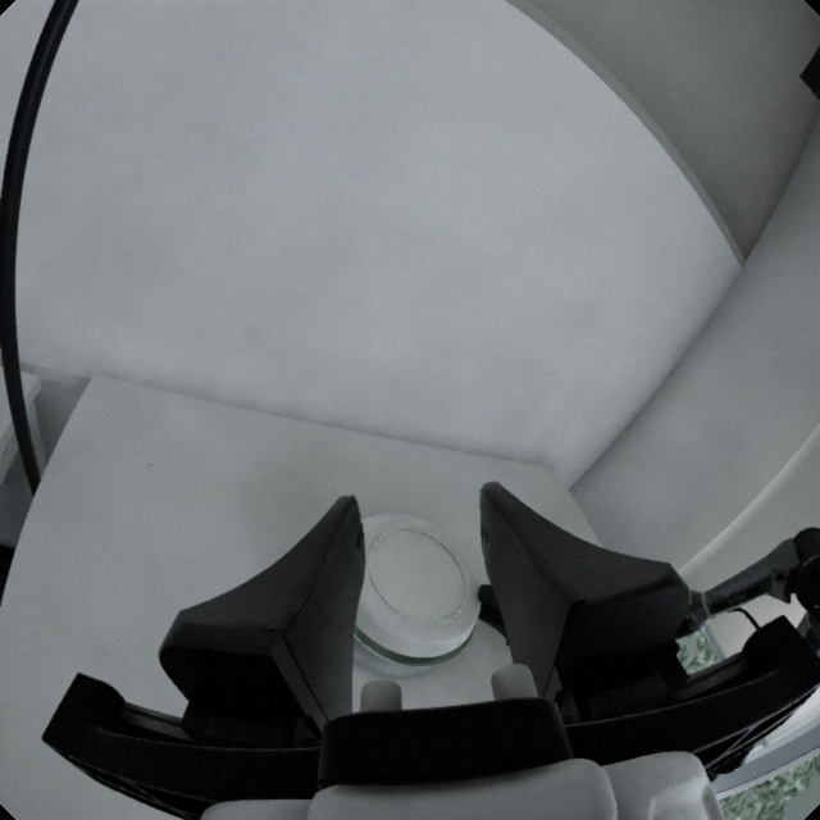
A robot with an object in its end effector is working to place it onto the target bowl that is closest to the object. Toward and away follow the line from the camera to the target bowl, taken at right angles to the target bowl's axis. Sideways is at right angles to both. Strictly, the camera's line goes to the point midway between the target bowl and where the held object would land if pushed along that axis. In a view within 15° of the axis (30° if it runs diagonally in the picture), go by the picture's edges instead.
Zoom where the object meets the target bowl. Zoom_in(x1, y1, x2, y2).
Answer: zoom_in(250, 470, 560, 780)
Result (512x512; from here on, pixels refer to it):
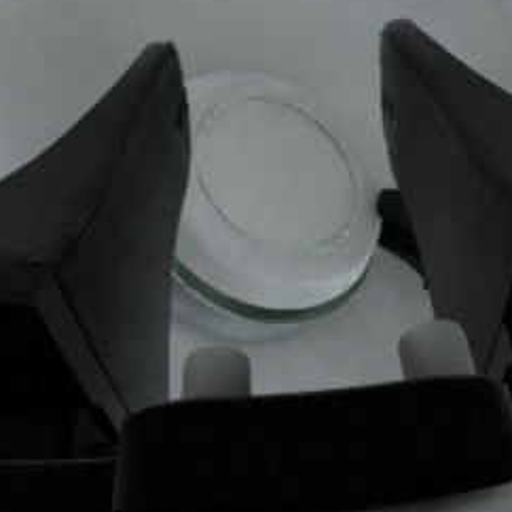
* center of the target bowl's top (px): (265, 202)
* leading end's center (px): (265, 184)
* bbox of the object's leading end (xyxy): [136, 77, 375, 309]
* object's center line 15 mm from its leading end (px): (275, 174)
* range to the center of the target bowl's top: 47.0 cm
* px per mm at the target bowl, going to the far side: 1.1
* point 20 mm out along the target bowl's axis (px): (278, 190)
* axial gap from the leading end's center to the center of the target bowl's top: 16.7 mm
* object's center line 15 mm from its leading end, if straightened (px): (275, 174)
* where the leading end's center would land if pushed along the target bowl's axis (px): (254, 195)
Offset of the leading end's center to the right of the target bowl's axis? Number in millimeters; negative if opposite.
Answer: -9.3
